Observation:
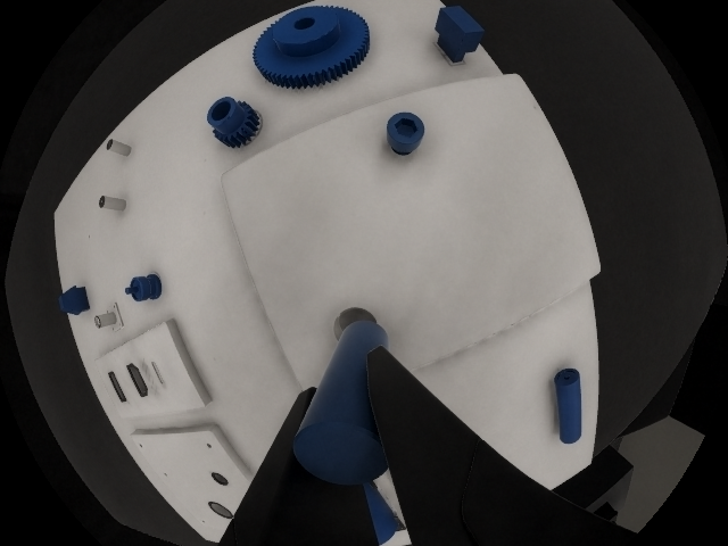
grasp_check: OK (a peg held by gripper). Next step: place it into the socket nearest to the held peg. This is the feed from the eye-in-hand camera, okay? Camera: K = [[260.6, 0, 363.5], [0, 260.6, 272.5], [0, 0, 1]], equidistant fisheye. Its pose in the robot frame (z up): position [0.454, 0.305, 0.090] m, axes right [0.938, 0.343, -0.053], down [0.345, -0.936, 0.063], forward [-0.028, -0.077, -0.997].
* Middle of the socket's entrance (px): (355, 329)
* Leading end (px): (364, 342)
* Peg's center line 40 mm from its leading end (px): (347, 422)
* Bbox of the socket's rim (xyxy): [333, 307, 378, 350]
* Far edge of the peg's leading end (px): (359, 363)
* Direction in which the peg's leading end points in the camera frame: [0.08, -0.13, 0.99]
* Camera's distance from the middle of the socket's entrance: 9.9 cm
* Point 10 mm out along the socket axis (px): (353, 337)
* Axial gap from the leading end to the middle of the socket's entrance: 14 mm
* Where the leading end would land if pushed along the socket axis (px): (366, 331)
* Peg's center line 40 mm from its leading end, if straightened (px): (353, 411)

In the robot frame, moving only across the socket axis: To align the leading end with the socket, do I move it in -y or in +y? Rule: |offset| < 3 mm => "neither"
neither

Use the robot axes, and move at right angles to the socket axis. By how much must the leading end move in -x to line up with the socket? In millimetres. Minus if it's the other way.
4

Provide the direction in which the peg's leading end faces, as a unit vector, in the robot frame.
[0.00, 0.08, -1.00]

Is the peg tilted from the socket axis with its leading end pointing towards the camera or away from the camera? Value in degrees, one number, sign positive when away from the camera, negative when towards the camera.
-4

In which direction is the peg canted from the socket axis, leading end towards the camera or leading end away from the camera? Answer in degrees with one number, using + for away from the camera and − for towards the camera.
-4

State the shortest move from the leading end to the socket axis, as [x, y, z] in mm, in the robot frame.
[-4.0, -0.8, 0.0]

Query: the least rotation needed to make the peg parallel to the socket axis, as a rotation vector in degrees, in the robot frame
[-4, 0, 0]
